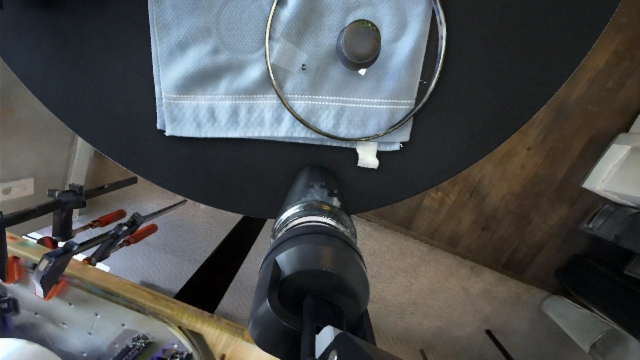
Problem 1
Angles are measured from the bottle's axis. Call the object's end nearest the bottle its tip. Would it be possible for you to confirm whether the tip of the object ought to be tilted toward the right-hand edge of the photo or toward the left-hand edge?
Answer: It ought to be tilted toward the right-hand edge.
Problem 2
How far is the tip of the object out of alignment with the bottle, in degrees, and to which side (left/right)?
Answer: 2 degrees, left
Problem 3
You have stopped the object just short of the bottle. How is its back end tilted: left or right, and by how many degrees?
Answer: Right, 2°
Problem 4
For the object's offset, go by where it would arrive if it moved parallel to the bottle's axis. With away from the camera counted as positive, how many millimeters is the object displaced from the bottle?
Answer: -3.3 mm
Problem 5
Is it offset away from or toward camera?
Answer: Toward
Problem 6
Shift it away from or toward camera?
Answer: Away
